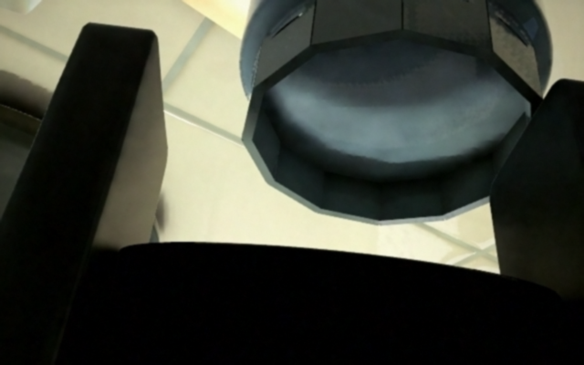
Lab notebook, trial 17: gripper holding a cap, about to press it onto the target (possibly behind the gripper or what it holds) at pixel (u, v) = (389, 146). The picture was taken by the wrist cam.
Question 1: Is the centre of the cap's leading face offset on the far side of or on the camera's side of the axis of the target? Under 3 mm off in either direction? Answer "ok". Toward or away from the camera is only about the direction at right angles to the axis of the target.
Camera's side
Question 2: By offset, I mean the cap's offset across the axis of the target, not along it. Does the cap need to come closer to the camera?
No.
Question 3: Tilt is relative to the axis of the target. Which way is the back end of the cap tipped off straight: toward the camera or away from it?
The back end is tipped away from the camera.
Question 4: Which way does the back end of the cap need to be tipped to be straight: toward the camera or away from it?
The back end needs to be tipped toward the camera.
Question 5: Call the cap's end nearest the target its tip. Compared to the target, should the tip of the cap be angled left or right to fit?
Left.
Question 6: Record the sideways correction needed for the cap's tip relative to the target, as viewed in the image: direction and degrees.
Left, 2°
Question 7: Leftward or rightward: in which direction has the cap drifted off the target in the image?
Leftward
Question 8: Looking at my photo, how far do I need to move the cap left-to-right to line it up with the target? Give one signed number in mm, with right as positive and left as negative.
+5.9 mm
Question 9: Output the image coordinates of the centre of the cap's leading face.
[332, 279]
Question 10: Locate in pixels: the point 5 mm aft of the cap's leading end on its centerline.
[327, 327]
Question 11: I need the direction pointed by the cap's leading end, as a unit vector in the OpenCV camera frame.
[0.11, -0.96, 0.24]
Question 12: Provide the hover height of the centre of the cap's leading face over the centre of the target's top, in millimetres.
21.3
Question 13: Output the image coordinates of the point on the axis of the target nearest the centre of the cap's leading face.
[387, 298]
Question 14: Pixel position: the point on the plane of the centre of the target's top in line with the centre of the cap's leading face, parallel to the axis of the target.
[343, 125]
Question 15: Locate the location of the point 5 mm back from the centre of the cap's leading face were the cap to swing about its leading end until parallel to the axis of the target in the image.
[328, 323]
